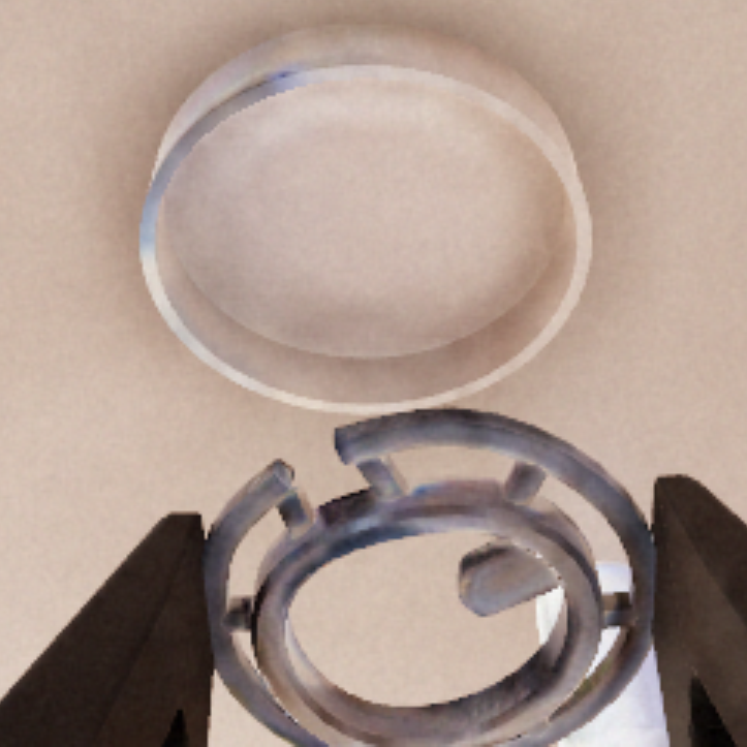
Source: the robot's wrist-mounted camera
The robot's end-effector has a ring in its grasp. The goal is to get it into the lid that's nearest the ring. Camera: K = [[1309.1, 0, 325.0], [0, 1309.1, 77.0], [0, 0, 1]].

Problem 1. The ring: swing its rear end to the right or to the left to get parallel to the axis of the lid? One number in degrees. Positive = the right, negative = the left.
1
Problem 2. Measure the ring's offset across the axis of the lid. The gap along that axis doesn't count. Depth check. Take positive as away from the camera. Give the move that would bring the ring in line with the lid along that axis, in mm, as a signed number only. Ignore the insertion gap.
-5.2
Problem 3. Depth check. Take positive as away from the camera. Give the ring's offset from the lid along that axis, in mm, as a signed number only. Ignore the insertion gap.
+5.2
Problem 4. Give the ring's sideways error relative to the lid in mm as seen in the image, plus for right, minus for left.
+4.1 mm
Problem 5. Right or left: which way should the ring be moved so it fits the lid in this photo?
left
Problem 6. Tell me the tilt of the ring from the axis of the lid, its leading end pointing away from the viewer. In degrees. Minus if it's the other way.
8
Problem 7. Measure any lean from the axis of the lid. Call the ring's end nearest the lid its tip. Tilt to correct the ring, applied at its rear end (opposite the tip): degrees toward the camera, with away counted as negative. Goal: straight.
-8°
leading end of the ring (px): (418, 591)
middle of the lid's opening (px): (364, 255)
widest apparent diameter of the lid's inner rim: 422 px
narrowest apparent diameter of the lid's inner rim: 324 px
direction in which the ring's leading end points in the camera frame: [0.03, -0.42, 0.91]
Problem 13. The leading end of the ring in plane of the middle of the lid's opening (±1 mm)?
no
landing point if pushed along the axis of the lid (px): (404, 292)
